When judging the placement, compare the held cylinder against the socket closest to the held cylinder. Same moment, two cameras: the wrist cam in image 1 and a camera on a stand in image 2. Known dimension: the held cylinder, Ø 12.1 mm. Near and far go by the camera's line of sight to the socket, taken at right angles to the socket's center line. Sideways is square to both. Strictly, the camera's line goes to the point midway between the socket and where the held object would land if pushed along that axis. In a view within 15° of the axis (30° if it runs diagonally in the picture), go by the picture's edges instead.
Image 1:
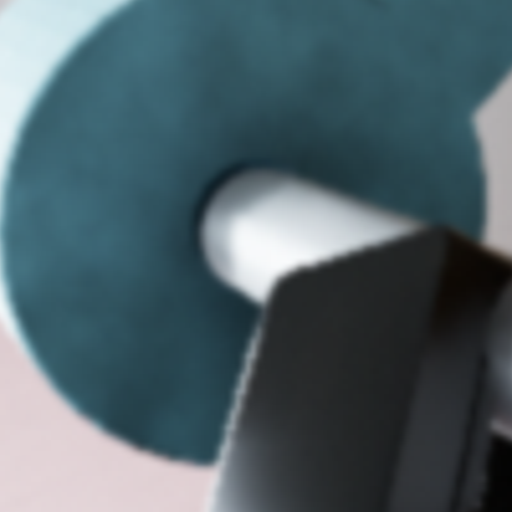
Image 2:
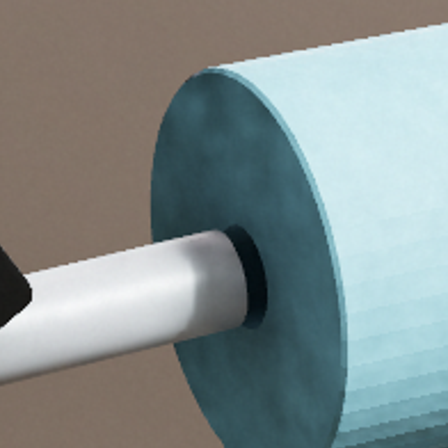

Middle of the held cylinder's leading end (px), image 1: (258, 229)
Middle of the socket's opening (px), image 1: (256, 224)
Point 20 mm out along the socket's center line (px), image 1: (333, 266)
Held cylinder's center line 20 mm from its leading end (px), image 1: (353, 273)
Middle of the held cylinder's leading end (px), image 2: (228, 277)
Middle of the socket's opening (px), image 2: (242, 277)
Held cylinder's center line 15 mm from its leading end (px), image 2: (114, 305)
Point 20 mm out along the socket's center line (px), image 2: (93, 308)
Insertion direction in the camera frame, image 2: [0.86, -0.17, 0.48]
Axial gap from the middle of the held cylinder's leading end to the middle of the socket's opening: 2.1 mm
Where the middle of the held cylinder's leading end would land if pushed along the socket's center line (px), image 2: (243, 274)
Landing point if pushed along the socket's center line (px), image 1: (251, 224)
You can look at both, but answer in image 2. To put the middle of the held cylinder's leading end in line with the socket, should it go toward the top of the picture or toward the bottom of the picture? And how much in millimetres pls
0.3 mm down
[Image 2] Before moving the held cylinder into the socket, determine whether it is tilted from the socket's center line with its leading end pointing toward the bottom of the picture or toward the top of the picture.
Up
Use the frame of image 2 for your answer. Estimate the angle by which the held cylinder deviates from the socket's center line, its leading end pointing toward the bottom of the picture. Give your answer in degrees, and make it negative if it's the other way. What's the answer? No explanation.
-2
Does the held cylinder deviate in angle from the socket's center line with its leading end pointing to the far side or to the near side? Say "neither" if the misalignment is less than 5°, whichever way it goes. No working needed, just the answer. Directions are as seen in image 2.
neither
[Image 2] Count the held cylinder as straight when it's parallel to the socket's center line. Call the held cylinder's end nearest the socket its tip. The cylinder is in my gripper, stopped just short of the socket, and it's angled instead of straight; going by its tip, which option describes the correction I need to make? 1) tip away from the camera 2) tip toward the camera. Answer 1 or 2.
1
